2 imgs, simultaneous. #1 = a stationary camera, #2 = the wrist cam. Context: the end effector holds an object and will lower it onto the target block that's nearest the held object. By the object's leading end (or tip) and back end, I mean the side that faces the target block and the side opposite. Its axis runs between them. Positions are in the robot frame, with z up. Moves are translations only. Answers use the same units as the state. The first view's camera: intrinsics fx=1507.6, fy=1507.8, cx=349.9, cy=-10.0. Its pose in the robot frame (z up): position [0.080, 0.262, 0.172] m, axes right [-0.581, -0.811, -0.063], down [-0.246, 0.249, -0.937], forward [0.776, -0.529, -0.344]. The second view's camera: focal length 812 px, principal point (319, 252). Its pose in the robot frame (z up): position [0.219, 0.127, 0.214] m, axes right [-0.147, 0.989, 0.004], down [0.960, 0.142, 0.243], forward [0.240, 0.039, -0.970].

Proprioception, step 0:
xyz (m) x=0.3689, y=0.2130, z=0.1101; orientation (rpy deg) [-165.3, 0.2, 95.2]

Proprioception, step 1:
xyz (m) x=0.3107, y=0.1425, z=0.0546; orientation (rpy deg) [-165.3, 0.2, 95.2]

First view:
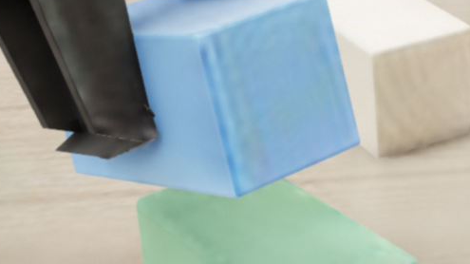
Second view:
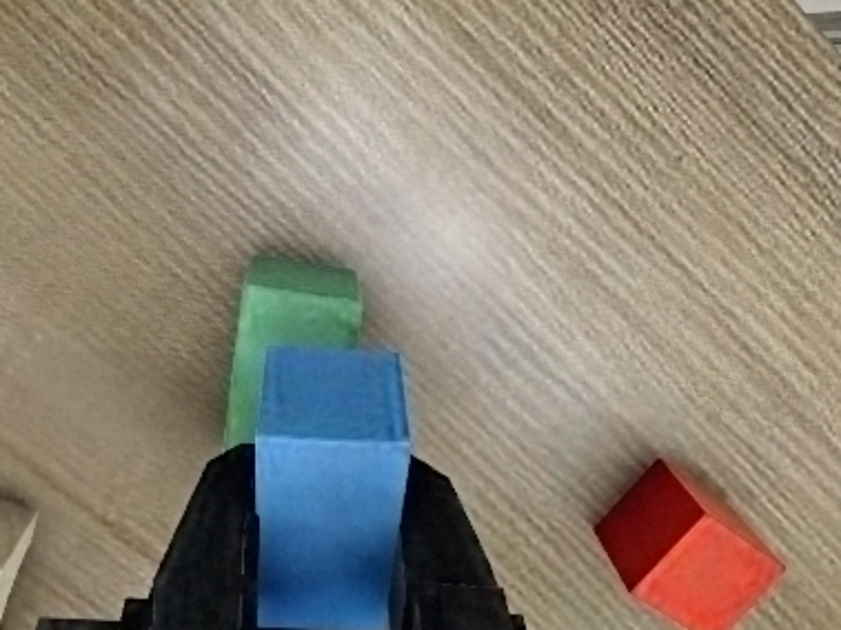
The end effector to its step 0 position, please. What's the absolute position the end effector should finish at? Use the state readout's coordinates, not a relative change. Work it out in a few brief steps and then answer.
Now at x=0.3107, y=0.1425, z=0.0546
Move by x=0.0582, y=0.0705, z=0.0555
x: 0.3107 + 0.0582 = 0.3689
y: 0.1425 + 0.0705 = 0.2130
z: 0.0546 + 0.0555 = 0.1101
Answer: x=0.3689, y=0.2130, z=0.1101
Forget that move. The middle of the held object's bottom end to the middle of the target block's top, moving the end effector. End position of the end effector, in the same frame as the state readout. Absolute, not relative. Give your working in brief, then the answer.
Now at x=0.3107, y=0.1425, z=0.0546
Move by x=-0.0029, y=-0.0095, z=-0.0164
x: 0.3107 - 0.0029 = 0.3078
y: 0.1425 - 0.0095 = 0.1330
z: 0.0546 - 0.0164 = 0.0382
Answer: x=0.3078, y=0.1330, z=0.0382
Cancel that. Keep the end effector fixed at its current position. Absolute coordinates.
x=0.3107, y=0.1425, z=0.0546
